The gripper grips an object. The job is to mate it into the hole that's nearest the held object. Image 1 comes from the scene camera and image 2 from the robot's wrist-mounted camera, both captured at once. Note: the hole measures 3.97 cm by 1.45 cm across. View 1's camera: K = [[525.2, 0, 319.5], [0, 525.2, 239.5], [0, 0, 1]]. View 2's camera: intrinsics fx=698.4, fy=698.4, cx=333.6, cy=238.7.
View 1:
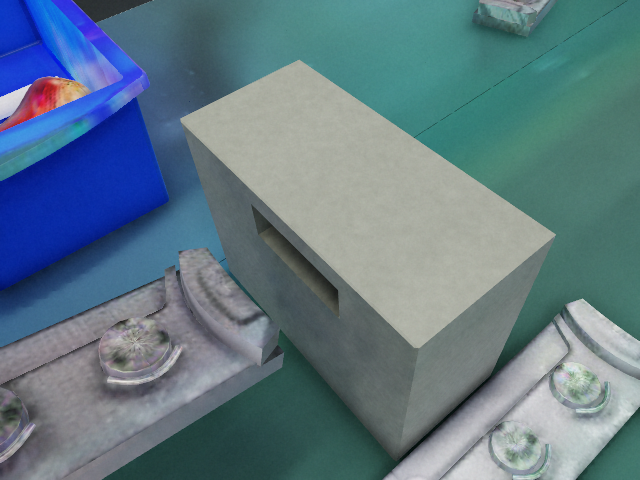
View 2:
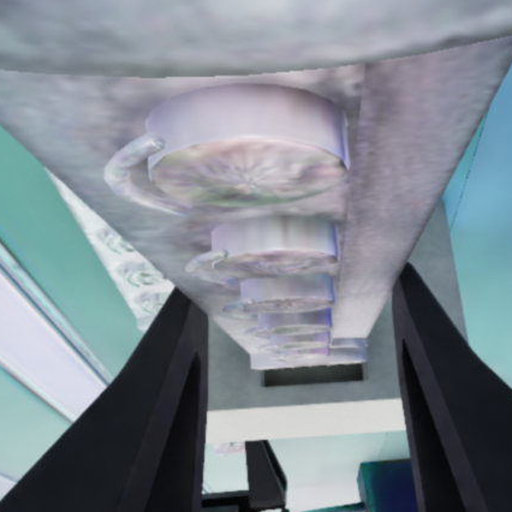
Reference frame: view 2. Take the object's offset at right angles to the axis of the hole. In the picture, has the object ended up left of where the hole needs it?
Yes

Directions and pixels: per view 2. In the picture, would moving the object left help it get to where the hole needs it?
No

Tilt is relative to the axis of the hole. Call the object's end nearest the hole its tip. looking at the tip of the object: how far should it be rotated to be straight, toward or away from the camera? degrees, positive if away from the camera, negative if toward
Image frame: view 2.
-14°
